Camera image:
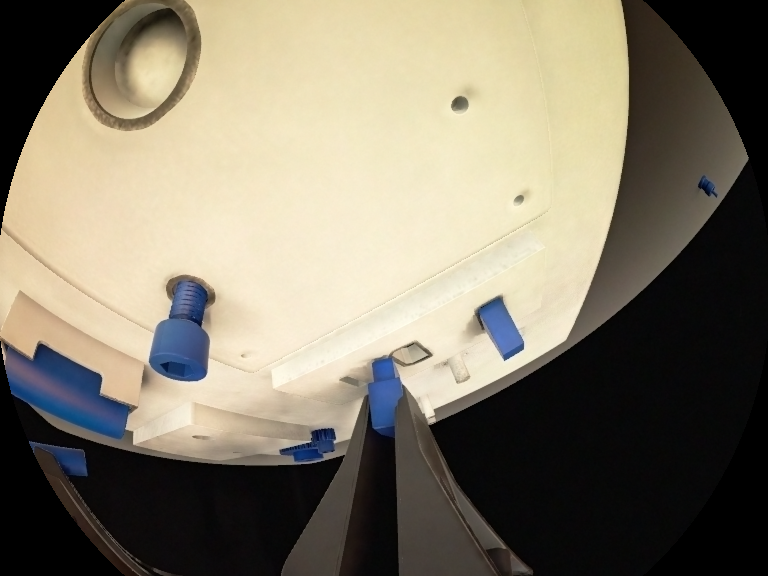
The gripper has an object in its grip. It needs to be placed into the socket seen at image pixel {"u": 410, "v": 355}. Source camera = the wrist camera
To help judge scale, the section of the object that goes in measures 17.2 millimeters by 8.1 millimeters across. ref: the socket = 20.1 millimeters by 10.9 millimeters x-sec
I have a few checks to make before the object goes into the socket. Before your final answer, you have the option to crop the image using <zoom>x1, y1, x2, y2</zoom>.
<zoom>290, 280, 470, 460</zoom>
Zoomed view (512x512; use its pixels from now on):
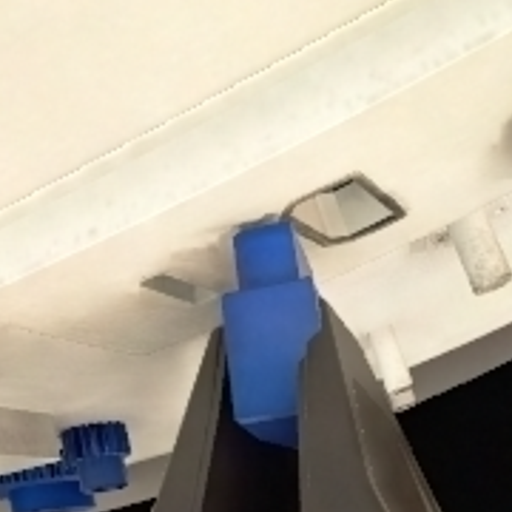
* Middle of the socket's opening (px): (343, 215)
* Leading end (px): (273, 253)
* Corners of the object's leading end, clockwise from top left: (229, 232), (290, 219), (312, 270), (259, 281)
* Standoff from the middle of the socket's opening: 3.1 mm
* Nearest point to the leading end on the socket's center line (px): (349, 233)
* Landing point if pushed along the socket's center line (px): (268, 233)
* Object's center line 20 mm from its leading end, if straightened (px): (314, 387)
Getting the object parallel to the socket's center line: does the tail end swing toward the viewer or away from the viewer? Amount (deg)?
Away, 6°
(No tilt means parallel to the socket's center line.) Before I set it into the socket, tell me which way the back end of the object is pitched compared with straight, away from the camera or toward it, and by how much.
Toward the camera by 6°
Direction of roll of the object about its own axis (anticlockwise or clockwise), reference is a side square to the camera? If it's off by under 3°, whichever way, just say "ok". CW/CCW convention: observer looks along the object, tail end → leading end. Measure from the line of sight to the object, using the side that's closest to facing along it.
Anticlockwise
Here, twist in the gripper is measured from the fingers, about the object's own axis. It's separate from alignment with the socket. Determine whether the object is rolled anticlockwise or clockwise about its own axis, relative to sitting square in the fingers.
Clockwise
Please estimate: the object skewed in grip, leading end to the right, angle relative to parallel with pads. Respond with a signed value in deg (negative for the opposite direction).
0
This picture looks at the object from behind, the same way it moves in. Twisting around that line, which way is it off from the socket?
Clockwise.
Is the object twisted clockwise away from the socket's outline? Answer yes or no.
Yes
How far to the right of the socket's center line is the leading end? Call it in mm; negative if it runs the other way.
-11.0
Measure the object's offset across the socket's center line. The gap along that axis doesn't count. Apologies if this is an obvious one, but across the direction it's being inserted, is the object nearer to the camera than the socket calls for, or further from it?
nearer
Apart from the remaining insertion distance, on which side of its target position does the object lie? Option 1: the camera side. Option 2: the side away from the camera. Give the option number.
1
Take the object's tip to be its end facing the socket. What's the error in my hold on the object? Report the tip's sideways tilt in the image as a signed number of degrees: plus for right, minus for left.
7°
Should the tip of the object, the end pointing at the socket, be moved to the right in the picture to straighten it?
No
